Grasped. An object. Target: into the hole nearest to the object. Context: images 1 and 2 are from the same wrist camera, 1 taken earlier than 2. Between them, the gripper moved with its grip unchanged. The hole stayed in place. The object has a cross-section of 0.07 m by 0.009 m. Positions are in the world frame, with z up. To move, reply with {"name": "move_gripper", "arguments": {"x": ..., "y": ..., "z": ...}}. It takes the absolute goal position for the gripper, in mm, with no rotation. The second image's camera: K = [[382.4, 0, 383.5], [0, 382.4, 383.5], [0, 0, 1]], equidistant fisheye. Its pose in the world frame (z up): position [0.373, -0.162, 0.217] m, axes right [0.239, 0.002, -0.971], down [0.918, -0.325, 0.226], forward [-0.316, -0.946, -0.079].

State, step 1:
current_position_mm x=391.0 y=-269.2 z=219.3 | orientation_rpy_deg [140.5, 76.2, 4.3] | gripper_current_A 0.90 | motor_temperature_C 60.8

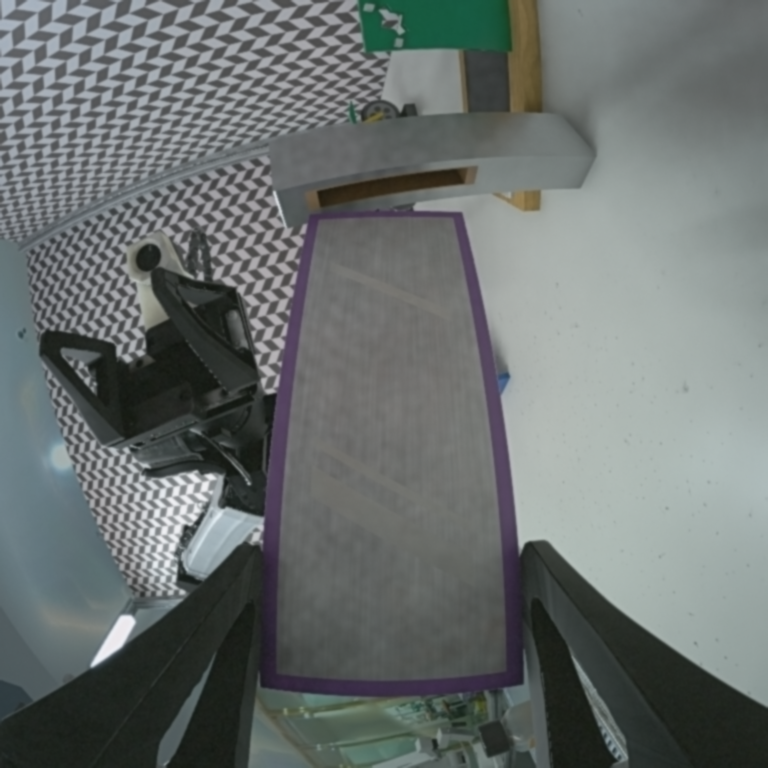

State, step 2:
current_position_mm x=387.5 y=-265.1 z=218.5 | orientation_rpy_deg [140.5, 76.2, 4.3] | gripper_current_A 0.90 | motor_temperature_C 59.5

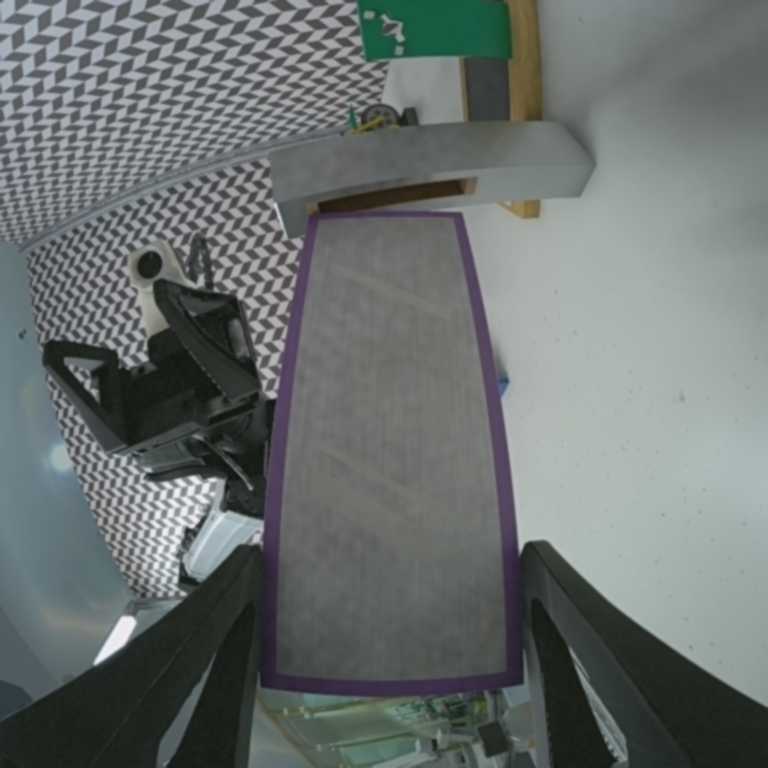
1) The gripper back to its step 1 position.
{"name": "move_gripper", "arguments": {"x": 391.0, "y": -269.2, "z": 219.3}}
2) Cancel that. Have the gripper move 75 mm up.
{"name": "move_gripper", "arguments": {"x": 387.5, "y": -265.1, "z": 293.5}}
